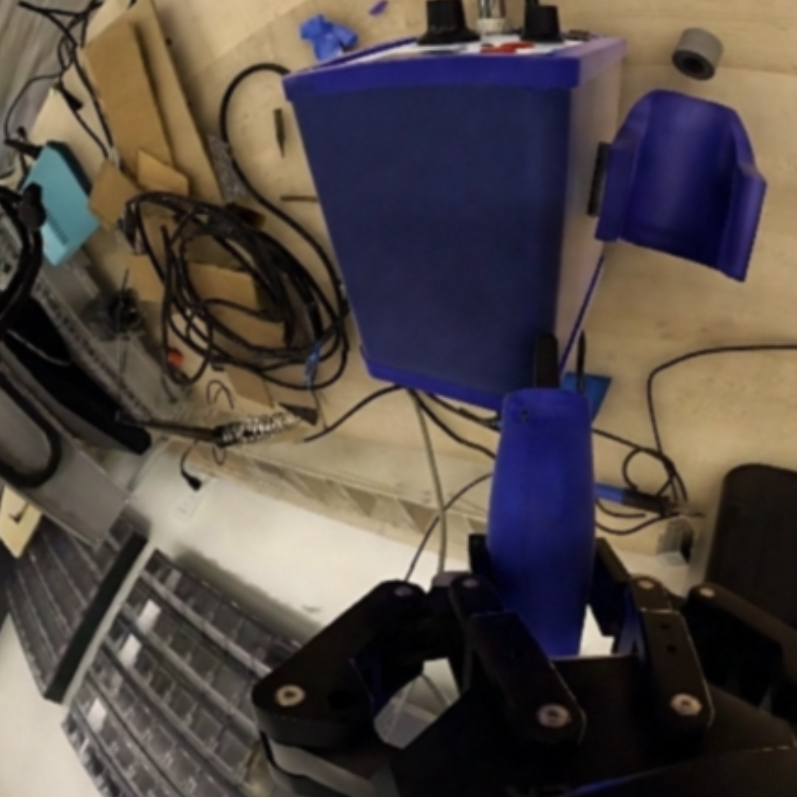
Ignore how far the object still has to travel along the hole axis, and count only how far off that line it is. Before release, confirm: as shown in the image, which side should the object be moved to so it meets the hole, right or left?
Right
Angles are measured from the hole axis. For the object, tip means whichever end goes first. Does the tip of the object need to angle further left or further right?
Further right
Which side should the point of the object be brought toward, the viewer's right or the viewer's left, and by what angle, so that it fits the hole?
The viewer's right, 23.7°
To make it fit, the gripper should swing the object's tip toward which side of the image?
Right
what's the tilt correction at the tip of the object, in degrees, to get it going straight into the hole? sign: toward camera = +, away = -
+20.3°
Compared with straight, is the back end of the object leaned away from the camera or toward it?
Toward the camera
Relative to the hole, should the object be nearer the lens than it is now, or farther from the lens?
Nearer
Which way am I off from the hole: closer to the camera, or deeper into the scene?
Deeper into the scene.
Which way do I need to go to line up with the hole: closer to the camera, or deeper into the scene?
Closer to the camera.
